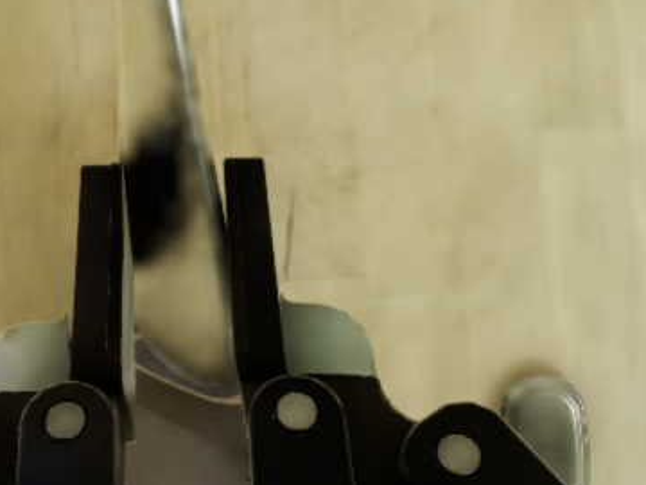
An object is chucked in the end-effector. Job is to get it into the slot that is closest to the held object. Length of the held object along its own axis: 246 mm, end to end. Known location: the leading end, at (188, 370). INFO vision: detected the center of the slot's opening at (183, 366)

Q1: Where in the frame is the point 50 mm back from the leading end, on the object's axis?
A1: (162, 139)

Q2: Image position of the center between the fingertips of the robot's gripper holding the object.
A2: (175, 198)

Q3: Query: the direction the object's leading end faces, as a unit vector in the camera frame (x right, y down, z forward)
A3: [0.09, 0.85, 0.52]

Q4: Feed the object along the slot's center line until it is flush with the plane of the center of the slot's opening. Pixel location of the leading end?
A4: (190, 390)

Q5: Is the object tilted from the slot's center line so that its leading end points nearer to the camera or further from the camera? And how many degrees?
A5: further, 14 degrees

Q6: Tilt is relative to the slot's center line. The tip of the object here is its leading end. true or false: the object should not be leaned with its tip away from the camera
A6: true

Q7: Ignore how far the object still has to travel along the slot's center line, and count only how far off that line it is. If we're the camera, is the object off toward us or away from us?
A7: toward us
